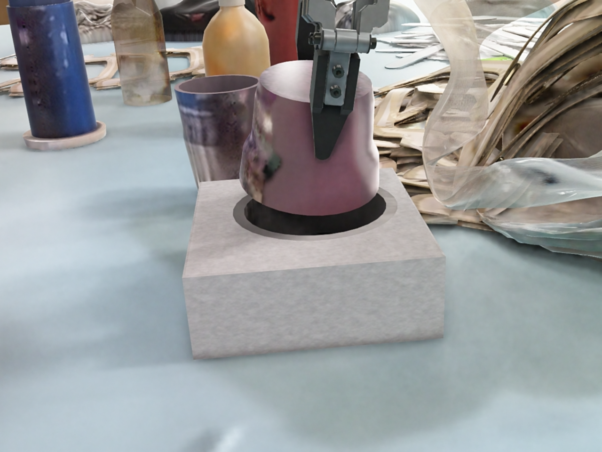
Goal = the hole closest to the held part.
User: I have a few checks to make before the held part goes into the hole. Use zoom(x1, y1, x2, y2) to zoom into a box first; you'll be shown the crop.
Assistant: zoom(230, 80, 540, 390)
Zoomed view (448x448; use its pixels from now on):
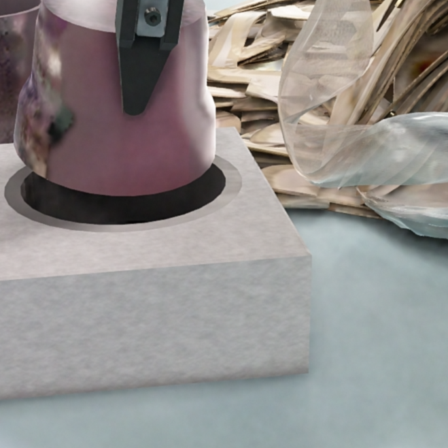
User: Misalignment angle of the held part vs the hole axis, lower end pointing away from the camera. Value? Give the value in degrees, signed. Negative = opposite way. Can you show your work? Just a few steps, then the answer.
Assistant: Lower end at [114, 141]
30 mm back along its center line: [119, 74]
If it were straight, that would be at [110, 70]
The difference has a component of 3.6 px closer to the camera
At about 0.69 px/mm, that's 3.6 / 0.69 = 5.2 mm
Its rear end leans asin(5.2 / 30) = 10° that way, so its lower end points farther from the camera
Final answer: 10
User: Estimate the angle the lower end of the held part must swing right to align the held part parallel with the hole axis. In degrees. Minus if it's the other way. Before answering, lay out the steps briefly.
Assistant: Lower end at [114, 141]
30 mm back along its center line: [119, 74]
If it were straight, that would be at [110, 70]
The difference has a component of 8.1 px right
At about 2.53 px/mm, that's 8.1 / 2.53 = 3.2 mm
Its rear end leans asin(3.2 / 30) = 6° that way, so its lower end points left
Final answer: 6
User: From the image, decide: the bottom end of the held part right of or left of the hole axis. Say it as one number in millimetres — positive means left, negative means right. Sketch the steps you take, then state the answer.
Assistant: Lower end at [114, 141], hole at [122, 182]
Gap along the axis ≈ 17.1 mm
Pushed straight in, it lands at [116, 180]
Its miss has a component of 5.9 px left
Scale that way ≈ 2.41 px/mm
Offset = 5.9 / 2.41 = 2.4 mm
Final answer: 2.4
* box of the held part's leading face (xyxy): [13, 95, 214, 195]
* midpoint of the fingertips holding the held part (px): [116, 76]
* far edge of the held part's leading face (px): [114, 95]
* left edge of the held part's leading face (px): [13, 137]
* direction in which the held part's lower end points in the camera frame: [-0.05, 0.83, 0.55]
